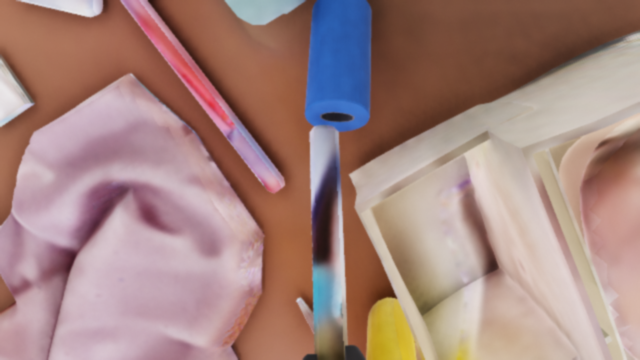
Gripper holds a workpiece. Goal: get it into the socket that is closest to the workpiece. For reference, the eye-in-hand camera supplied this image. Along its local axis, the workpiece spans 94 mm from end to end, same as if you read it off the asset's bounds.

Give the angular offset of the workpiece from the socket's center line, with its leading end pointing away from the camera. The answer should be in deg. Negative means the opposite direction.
0
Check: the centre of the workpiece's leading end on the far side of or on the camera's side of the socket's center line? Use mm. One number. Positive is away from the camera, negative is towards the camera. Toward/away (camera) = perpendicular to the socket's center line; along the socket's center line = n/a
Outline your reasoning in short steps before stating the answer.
Leading end at (323, 127), socket at (337, 117)
Gap along the axis ≈ 3.4 mm
Pushed straight in, it lands at (324, 117)
Its miss has a component of 0.8 px away from the camera
Scale that way ≈ 1.53 px/mm
Offset = 0.8 / 1.53 = 0.5 mm
Final answer: 0.5
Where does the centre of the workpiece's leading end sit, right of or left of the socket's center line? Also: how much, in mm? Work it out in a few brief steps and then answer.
Leading end at (323, 127), socket at (337, 117)
Gap along the axis ≈ 3.4 mm
Pushed straight in, it lands at (324, 117)
Its miss has a component of 12.8 px left
Scale that way ≈ 3.19 px/mm
Offset = 12.8 / 3.19 = 4.0 mm
Final answer: 4.0 mm left
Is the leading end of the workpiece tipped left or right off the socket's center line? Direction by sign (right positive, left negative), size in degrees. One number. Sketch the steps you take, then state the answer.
Leading end at (323, 127)
50 mm back along its center line: (328, 292)
If it were straight, that would be at (314, 292)
The difference has a component of 14.1 px right
At about 3.68 px/mm, that's 14.1 / 3.68 = 3.8 mm
Its tail end leans asin(3.8 / 50) = 4° that way, so its leading end points left
Final answer: -4
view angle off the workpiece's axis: 63 degrees
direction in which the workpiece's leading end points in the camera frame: [-0.02, -0.94, 0.33]
